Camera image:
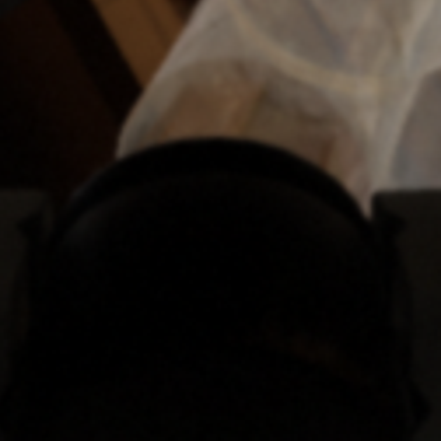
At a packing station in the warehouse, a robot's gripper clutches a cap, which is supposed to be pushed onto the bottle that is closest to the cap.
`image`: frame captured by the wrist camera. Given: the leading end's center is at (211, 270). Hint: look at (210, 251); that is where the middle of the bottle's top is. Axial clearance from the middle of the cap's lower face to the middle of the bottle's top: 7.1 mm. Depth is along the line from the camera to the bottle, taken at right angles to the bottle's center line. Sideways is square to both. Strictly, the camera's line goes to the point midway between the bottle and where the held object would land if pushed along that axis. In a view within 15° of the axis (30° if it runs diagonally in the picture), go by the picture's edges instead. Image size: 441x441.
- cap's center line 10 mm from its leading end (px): (211, 375)
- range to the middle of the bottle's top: 10.2 cm
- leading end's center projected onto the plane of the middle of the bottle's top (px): (230, 227)
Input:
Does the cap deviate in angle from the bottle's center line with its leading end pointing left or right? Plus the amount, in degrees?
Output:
left, 19°
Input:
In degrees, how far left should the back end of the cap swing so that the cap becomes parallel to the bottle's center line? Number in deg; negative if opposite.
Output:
+19
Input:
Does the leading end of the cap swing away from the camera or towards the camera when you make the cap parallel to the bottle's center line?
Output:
away
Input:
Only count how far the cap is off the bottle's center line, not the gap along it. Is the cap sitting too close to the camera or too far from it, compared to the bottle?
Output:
Too close
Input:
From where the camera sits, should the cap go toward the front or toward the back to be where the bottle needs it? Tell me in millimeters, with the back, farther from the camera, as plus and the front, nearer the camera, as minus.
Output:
+3.3 mm
